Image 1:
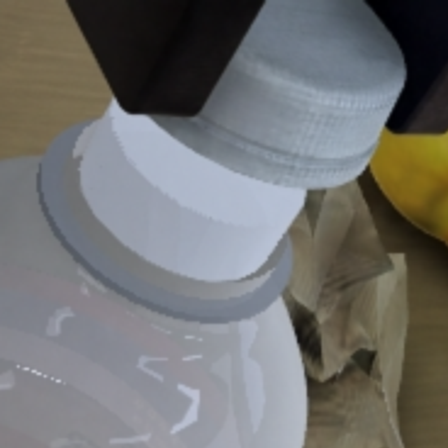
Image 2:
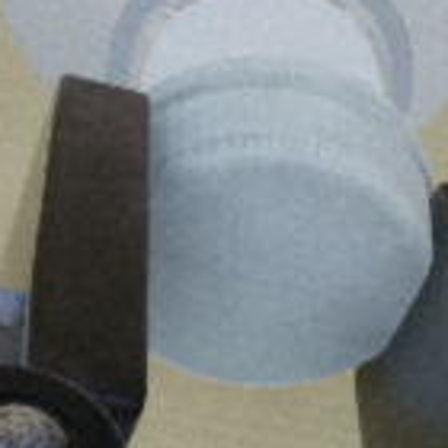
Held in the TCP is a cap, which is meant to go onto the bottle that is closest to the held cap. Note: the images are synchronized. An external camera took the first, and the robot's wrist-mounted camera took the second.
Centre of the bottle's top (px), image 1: (213, 148)
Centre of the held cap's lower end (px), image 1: (245, 99)
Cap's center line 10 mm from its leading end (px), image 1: (282, 21)
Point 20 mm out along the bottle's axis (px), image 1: (296, 9)
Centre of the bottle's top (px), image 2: (263, 141)
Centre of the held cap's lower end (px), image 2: (263, 187)
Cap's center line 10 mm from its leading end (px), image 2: (263, 268)
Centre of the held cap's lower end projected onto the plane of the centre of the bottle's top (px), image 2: (260, 140)
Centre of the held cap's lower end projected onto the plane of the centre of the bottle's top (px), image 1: (215, 148)
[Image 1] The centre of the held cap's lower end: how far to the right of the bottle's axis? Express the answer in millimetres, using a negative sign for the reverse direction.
0.3
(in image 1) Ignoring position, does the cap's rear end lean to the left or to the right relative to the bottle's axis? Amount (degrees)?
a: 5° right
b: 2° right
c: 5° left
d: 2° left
c
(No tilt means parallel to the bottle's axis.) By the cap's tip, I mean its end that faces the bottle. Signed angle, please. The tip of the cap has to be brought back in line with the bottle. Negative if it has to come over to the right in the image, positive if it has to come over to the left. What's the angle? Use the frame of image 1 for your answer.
5°
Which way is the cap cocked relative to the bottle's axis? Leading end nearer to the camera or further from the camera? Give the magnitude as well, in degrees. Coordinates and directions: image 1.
Nearer, 5°
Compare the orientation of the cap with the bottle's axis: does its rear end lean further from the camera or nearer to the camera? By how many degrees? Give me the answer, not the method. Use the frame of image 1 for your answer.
Further, 5°
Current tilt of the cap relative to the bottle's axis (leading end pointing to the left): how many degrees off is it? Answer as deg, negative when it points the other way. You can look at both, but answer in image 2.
-2
